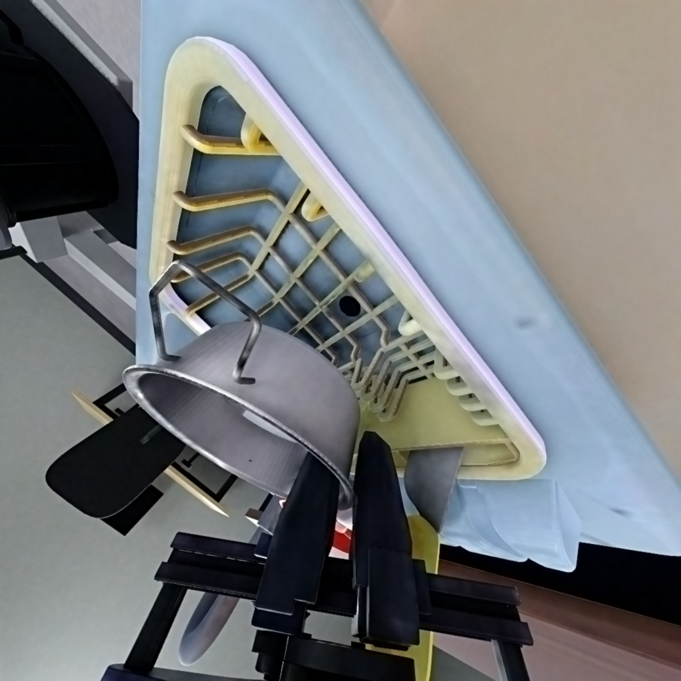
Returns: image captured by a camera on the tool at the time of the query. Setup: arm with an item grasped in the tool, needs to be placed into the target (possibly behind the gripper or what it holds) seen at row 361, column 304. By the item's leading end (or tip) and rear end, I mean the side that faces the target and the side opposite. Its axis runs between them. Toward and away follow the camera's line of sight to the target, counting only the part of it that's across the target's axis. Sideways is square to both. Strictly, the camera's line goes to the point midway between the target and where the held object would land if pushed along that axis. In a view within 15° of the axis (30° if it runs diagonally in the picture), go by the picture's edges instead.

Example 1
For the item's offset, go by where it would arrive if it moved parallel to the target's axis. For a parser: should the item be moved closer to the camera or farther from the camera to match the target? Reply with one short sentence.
It should be moved closer to the camera.

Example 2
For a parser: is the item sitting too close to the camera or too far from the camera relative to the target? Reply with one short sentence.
It is too far from the camera.

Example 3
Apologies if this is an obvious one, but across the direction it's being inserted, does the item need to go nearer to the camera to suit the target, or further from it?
nearer

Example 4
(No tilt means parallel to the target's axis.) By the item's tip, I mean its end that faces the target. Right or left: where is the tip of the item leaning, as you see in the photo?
left

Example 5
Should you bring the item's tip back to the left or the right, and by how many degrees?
The right, 6.6°

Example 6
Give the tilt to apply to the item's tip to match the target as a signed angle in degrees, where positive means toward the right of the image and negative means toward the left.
+6.6°
